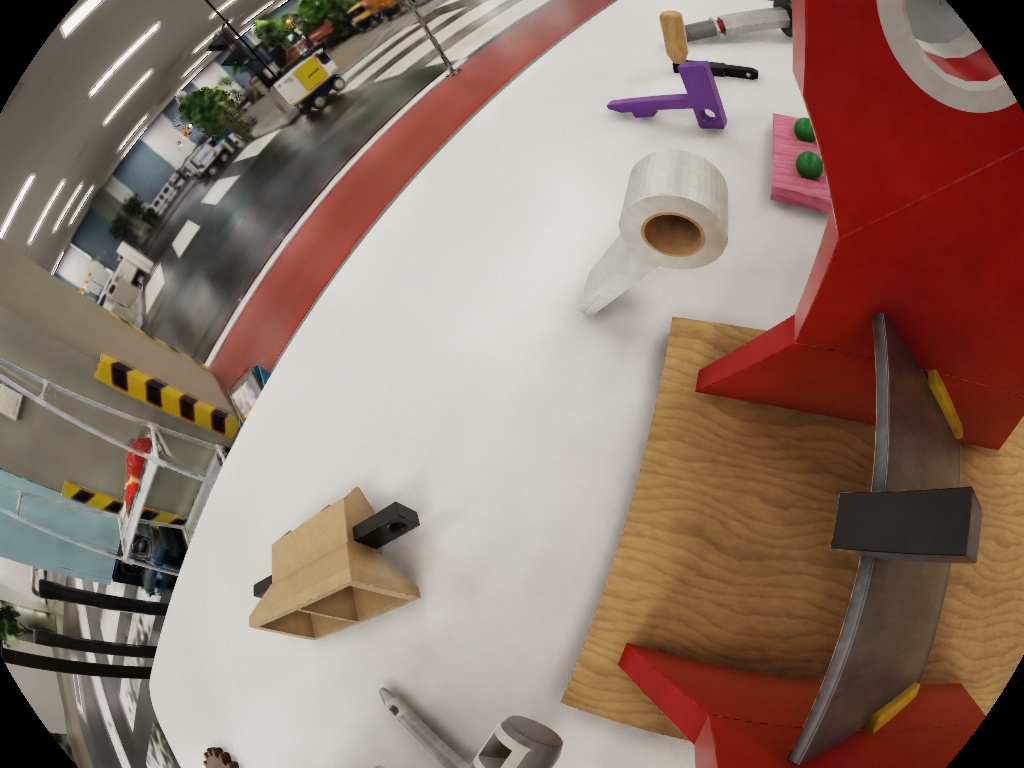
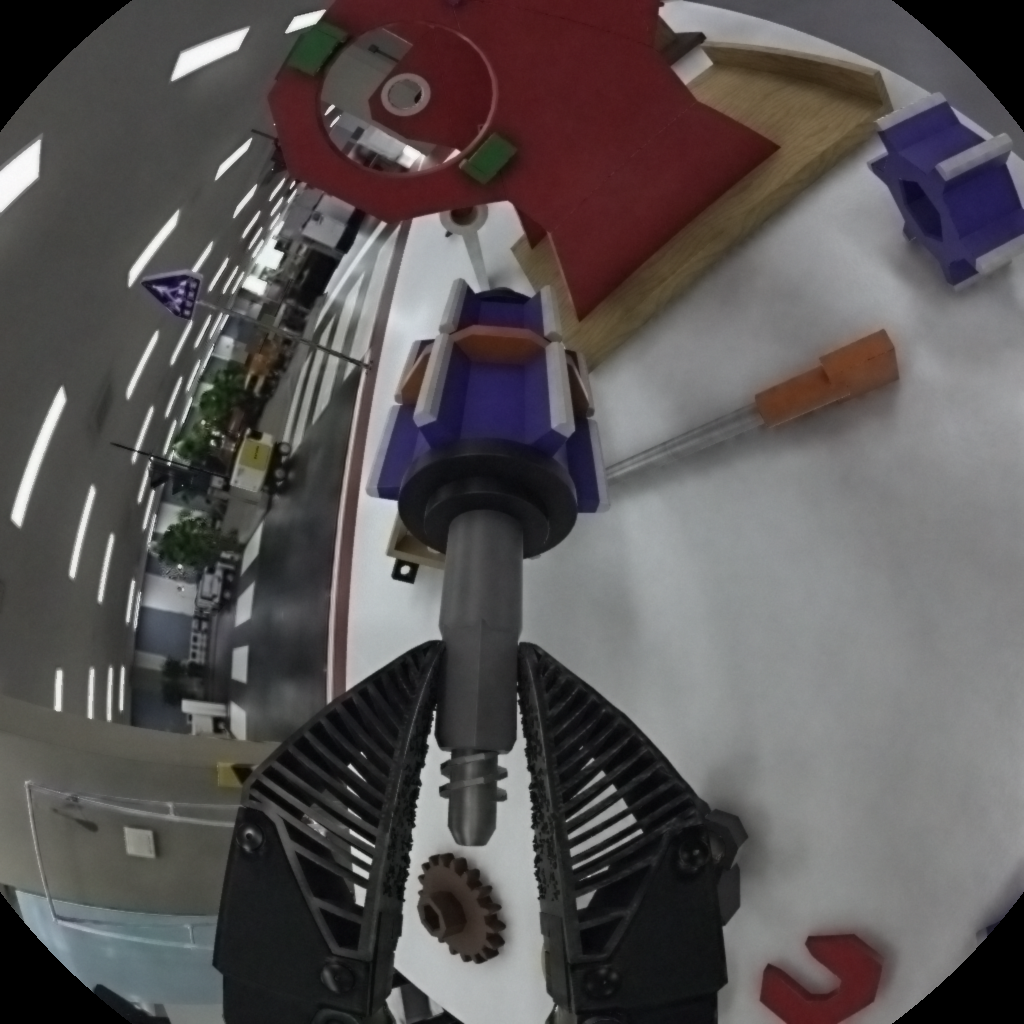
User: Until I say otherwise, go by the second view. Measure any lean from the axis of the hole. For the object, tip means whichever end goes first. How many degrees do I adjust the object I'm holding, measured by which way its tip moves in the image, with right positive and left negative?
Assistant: -11.2°
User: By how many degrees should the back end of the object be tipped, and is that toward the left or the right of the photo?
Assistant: 11.2°, toward the right.
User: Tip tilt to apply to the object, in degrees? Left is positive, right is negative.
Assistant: +11.2°
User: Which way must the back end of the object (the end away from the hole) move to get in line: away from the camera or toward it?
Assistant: Away from the camera
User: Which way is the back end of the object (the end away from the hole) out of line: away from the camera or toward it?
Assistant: Toward it
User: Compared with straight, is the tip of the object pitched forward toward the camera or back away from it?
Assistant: The tip is pitched back away from the camera.
